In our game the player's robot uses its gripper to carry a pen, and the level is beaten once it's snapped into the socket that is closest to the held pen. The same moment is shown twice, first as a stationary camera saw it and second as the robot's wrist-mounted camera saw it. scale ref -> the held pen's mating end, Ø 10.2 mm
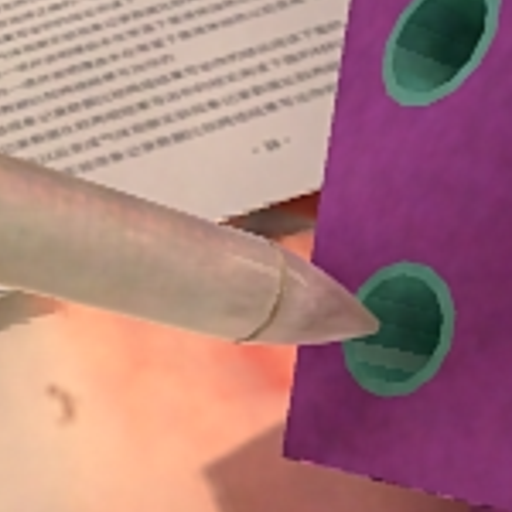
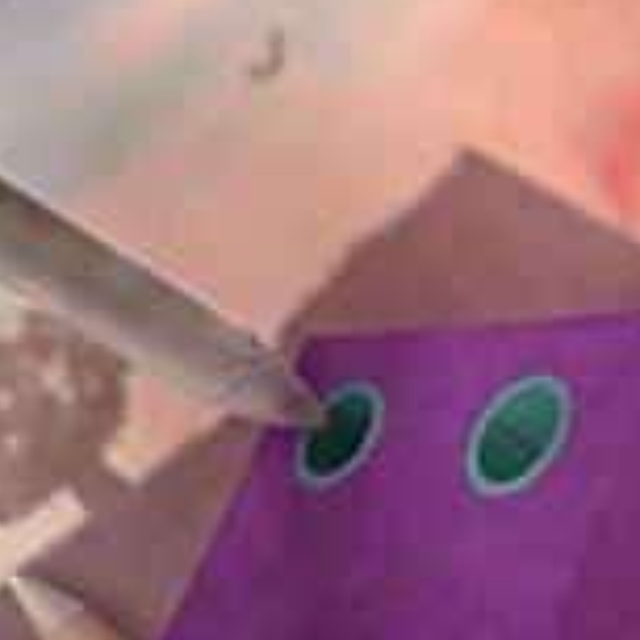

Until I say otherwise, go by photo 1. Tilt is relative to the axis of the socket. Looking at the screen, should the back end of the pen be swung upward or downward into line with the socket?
downward

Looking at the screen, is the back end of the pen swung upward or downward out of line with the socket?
upward

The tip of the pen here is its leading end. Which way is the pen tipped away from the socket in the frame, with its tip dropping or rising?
dropping

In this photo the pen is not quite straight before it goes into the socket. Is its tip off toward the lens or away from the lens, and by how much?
Away from the lens, 4°

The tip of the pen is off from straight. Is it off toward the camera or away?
away
